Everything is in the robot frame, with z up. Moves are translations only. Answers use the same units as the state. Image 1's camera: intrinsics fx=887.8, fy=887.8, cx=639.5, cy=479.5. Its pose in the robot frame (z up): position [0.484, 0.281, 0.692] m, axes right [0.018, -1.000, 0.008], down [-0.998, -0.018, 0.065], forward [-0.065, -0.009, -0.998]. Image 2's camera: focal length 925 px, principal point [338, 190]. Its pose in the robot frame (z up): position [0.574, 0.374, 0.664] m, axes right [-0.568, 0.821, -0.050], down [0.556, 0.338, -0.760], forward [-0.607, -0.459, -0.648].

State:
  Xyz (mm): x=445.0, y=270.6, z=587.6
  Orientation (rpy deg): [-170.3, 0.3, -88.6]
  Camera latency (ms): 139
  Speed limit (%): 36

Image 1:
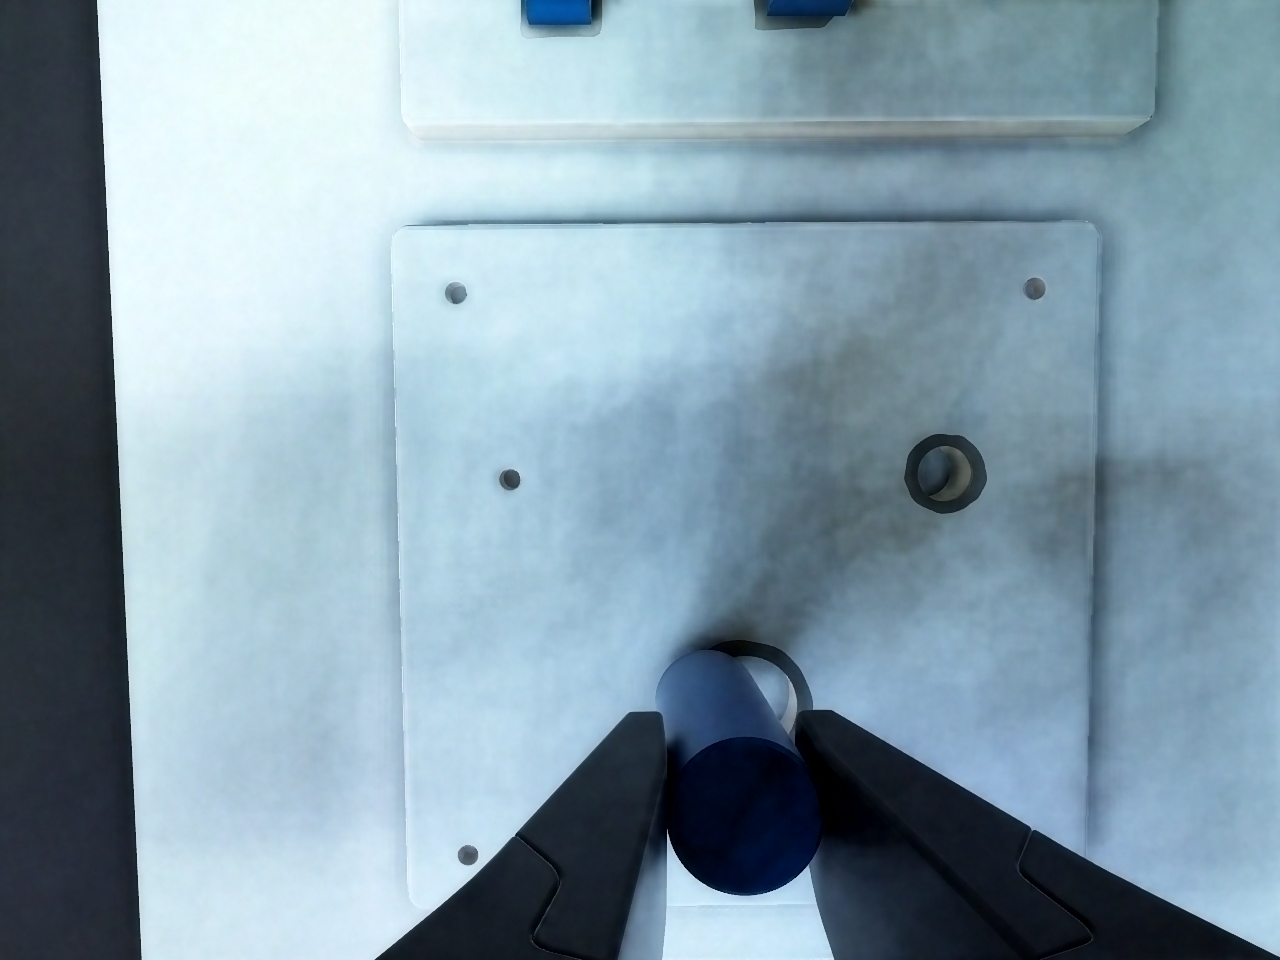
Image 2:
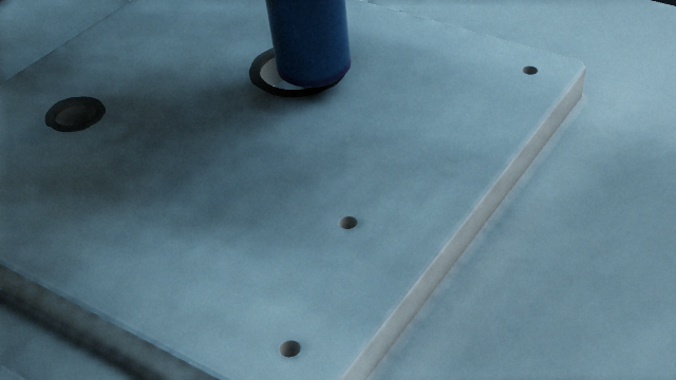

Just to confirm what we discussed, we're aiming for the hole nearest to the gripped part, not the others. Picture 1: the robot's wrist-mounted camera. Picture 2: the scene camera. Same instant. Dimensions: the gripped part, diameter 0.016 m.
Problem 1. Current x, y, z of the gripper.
x=445.0, y=270.6, z=587.6
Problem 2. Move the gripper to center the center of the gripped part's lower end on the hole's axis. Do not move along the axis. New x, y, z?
x=442.6, y=264.0, z=587.6
